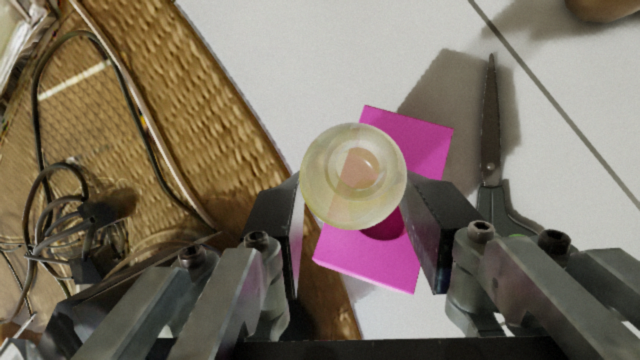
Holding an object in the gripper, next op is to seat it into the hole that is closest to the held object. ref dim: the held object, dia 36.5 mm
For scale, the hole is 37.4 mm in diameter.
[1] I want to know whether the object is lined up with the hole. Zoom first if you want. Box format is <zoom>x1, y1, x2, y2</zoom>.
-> <zoom>210, 0, 530, 320</zoom>
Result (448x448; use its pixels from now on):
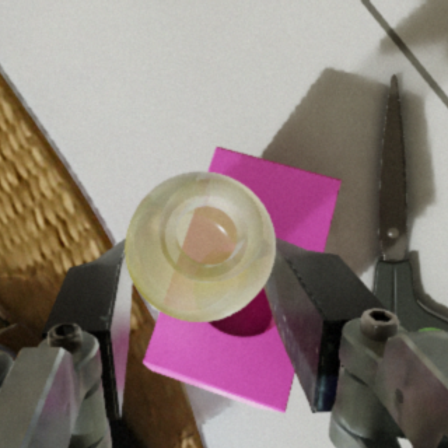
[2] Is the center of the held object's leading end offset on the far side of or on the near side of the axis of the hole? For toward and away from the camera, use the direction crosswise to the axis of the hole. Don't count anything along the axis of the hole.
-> Far side
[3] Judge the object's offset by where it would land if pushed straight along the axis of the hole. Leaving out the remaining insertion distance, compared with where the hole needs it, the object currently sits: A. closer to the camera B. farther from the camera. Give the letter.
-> B
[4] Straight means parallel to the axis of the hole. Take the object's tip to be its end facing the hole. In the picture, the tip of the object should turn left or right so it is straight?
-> right
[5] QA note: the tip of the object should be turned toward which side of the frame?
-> Right
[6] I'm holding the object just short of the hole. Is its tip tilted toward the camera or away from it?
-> Away from the camera.
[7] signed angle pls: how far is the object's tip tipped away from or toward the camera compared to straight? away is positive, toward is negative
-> +12°
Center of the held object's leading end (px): [188, 262]
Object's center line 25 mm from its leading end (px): [191, 257]
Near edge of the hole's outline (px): [228, 334]
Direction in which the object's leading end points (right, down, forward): [0.04, 0.08, 1.00]
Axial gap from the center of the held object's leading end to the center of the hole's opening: 6.0 mm
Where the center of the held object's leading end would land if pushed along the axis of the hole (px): [187, 266]
